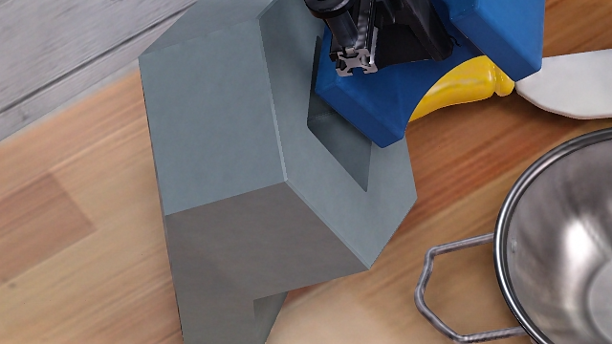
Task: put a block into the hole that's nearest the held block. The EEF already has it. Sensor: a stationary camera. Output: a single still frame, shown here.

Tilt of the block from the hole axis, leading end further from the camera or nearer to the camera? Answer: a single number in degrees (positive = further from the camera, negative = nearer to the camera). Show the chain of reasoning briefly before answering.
If it were straight, the block would be seen about 64° from end-on
It's seen about 57° from end-on
Its back end leans 64 - 57 = 7° nearer to the camera, so its leading end points further from the camera
Final answer: 7
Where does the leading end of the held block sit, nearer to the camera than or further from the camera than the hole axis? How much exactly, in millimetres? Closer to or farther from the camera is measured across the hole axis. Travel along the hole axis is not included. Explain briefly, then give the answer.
Leading end at (352, 84), hole at (341, 113)
Gap along the axis ≈ 3.3 mm
Pushed straight in, it lands at (342, 87)
Its miss has a component of 8.4 px further from the camera
Scale that way ≈ 1.51 px/mm
Offset = 8.4 / 1.51 = 5.6 mm
Final answer: further, 5.6 mm
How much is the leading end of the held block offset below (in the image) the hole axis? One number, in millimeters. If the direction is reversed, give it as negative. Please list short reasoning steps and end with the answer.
Leading end at (352, 84), hole at (341, 113)
Gap along the axis ≈ 3.3 mm
Pushed straight in, it lands at (342, 87)
Its miss has a component of 24.3 px toward the top of the picture
Scale that way ≈ 3.43 px/mm
Offset = 24.3 / 3.43 = 7.1 mm
Final answer: -7.1
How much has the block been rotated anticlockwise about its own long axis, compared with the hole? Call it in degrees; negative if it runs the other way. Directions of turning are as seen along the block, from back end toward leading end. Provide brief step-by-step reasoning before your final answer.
Across its leading end, its midline runs from (318, 55) to (385, 112)
Matched to the hole, that would run from (318, 58) to (386, 110)
So it's rolled about 3° clockwise
Final answer: -3
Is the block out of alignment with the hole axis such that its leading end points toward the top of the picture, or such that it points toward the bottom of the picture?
down
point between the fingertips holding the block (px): (422, 30)
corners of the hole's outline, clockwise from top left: (316, 32), (375, 100), (366, 193), (305, 126)
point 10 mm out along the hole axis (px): (371, 104)
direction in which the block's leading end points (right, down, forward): [-0.73, 0.36, 0.58]
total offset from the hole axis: 9.0 mm
